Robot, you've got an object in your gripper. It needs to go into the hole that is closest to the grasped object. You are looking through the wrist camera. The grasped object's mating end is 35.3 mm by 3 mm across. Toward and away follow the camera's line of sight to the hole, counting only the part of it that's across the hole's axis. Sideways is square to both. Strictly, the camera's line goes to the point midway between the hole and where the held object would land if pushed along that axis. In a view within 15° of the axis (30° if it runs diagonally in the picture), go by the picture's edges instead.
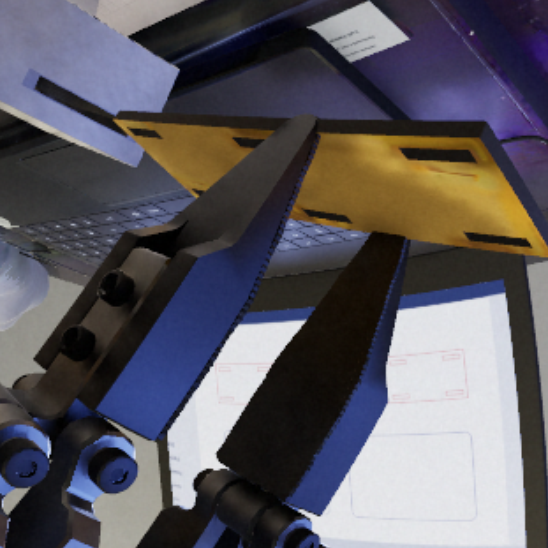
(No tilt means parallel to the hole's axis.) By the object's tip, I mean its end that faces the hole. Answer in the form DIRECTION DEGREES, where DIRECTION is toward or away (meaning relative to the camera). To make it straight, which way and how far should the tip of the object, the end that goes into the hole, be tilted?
toward 5
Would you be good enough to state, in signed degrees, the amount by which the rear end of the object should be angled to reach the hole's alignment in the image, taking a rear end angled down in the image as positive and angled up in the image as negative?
+6°
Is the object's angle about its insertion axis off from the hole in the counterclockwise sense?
No.
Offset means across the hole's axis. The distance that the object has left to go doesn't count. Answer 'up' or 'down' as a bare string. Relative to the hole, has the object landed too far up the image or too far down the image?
down
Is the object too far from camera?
Yes
